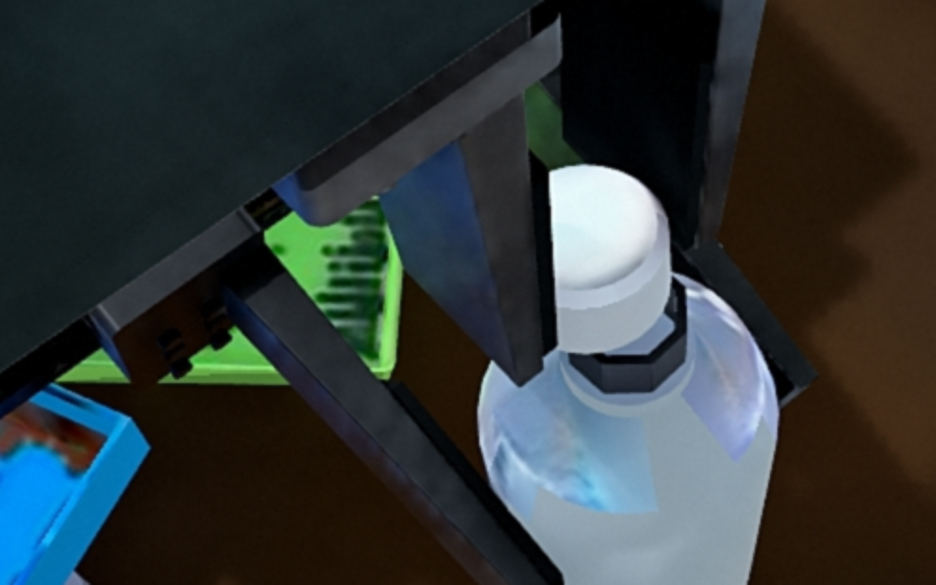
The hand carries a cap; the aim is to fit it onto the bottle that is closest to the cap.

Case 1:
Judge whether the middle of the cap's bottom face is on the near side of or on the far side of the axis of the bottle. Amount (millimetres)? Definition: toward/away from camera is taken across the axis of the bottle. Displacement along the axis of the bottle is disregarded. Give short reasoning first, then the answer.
Bottom at (588, 282), bottle at (627, 310)
Gap along the axis ≈ 2.6 mm
Pushed straight on, it lands at (588, 291)
Its miss has a component of 19.7 px to the far side
Scale that way ≈ 6.65 px/mm
Offset = 19.7 / 6.65 = 3.0 mm
Answer: far side, 3.0 mm

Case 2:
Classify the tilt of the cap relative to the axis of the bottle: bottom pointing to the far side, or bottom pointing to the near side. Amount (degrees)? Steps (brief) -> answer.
Bottom at (588, 282)
10 mm back along its center line: (583, 239)
If it were straight, that would be at (586, 244)
The difference has a component of 5.3 px to the far side
At about 6.87 px/mm, that's 5.3 / 6.87 = 0.8 mm
Its back end leans asin(0.8 / 10) = 5° that way, so its bottom points to the near side
Answer: near side, 5°
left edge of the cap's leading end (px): (505, 285)
